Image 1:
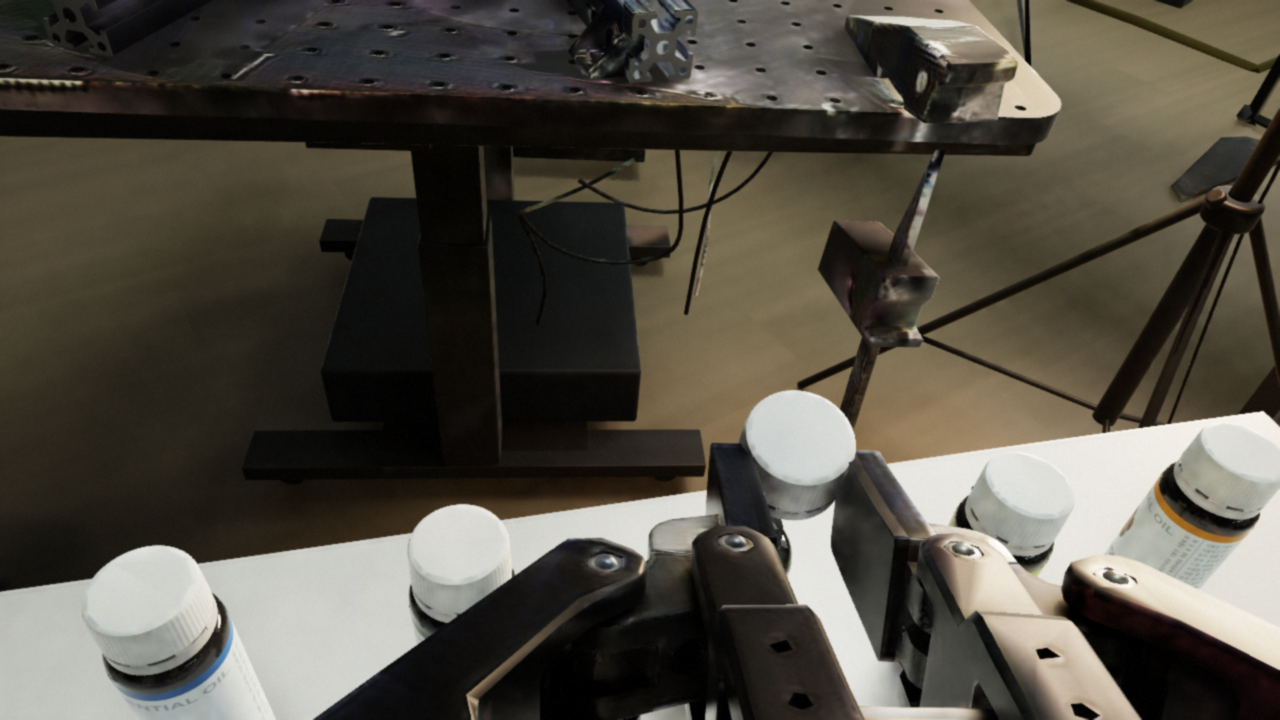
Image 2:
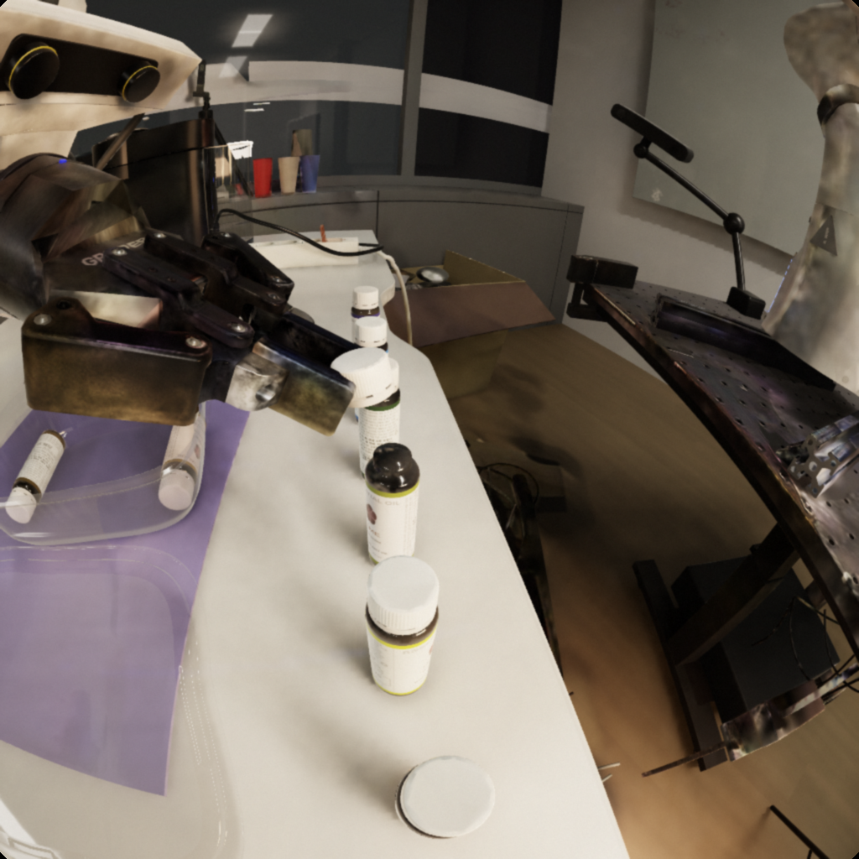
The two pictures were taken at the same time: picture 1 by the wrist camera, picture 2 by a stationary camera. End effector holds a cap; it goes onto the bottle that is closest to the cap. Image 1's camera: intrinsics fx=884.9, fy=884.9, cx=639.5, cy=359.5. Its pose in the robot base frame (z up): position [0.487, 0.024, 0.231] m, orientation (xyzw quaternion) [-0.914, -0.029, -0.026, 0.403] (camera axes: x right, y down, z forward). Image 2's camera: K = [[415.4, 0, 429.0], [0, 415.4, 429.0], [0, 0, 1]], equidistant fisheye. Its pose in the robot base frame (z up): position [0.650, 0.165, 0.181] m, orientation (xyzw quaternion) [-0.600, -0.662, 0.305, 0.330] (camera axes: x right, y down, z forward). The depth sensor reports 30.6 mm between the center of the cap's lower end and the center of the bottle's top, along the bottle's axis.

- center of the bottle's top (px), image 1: [748, 524]
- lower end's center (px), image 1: [787, 471]
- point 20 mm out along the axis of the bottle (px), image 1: [762, 467]
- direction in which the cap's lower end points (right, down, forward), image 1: [-0.04, 0.57, 0.82]
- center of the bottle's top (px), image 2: [392, 454]
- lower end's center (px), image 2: [366, 392]
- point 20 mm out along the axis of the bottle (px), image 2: [393, 415]
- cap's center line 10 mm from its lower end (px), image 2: [360, 368]
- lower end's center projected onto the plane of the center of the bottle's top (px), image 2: [368, 456]
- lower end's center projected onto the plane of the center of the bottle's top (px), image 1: [761, 561]
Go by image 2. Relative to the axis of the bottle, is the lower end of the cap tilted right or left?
right
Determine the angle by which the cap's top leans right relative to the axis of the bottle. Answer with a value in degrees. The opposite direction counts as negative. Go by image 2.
-12
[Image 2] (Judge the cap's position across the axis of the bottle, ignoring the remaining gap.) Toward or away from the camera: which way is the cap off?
Toward the camera
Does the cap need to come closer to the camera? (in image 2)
No.
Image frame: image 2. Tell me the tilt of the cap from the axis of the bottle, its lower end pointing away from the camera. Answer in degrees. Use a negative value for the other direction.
-3
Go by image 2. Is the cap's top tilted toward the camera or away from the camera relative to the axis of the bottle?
away
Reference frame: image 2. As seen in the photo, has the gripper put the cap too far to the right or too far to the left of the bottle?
It has put it too far to the left.
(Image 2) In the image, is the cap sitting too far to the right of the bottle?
No
